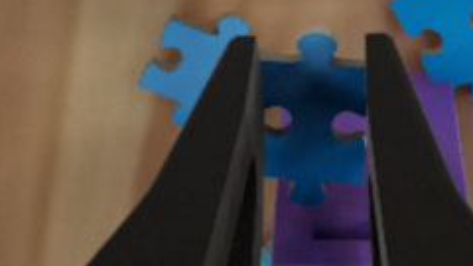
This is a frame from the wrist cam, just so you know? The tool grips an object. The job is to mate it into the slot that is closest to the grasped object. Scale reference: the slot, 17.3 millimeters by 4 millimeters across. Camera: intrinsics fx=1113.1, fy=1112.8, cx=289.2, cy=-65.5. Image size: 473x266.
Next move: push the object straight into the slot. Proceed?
Not yet. Tilt the object's back end 4° to the left, pivoting on its leading end. Shift the object 9.4 mm to the right and 3.3 mm nearer to the camera. Then push it straight in.
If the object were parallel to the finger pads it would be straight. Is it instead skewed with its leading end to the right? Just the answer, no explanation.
No
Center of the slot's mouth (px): (373, 230)
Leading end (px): (306, 202)
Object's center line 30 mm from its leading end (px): (318, 29)
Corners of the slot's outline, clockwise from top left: (311, 219), (434, 220), (436, 241), (311, 239)
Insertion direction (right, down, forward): [0.02, 0.87, 0.50]
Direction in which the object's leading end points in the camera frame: [-0.04, 0.86, 0.51]
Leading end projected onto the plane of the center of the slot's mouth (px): (306, 212)
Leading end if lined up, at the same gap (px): (373, 219)
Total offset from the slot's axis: 10.0 mm
